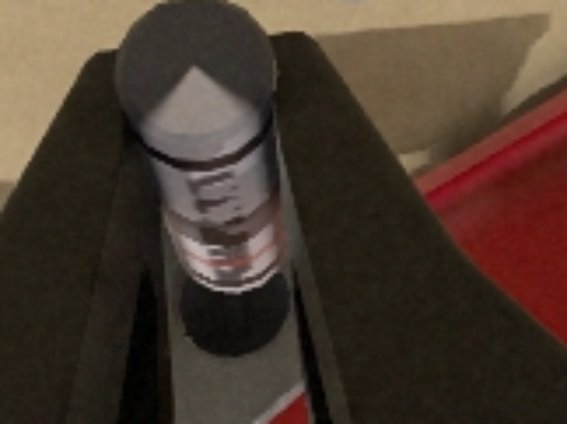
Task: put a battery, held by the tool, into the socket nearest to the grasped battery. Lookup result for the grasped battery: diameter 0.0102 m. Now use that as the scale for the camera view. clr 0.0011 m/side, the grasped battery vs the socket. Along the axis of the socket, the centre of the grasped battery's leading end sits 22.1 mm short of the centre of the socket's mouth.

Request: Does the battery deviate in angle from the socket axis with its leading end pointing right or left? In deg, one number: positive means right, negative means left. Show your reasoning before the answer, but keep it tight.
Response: Leading end at (233, 239)
30 mm back along its center line: (209, 135)
If it were straight, that would be at (211, 184)
The difference has a component of 2.3 px left
At about 13.97 px/mm, that's 2.3 / 13.97 = 0.2 mm
Its tail end leans asin(0.2 / 30) = 0° that way
So: 0
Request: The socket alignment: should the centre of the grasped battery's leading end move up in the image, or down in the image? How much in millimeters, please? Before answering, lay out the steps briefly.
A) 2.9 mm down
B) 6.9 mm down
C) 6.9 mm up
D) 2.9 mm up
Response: Leading end at (233, 239), socket at (230, 295)
Gap along the axis ≈ 22.1 mm
Pushed straight in, it lands at (244, 267)
Its miss has a component of 28.5 px up in the image
Scale that way ≈ 9.69 px/mm
Offset = 28.5 / 9.69 = 2.9 mm
So: A
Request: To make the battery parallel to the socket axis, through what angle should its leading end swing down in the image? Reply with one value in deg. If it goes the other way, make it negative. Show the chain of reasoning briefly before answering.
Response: Leading end at (233, 239)
30 mm back along its center line: (209, 135)
If it were straight, that would be at (211, 184)
The difference has a component of 49.3 px up in the image
At about 13.84 px/mm, that's 49.3 / 13.84 = 3.6 mm
Its tail end leans asin(3.6 / 30) = 7° that way, so its leading end points down in the image
So: -7
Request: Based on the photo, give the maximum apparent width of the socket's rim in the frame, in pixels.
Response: 123 px
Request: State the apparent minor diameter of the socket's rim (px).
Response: 119 px
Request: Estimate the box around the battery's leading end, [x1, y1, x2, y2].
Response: [177, 185, 289, 295]
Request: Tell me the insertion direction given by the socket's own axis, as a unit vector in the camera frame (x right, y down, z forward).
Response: [0.05, 0.27, 0.96]
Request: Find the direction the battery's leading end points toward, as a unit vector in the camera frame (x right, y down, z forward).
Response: [0.05, 0.38, 0.92]
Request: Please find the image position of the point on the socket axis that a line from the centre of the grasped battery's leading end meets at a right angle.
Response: (217, 272)
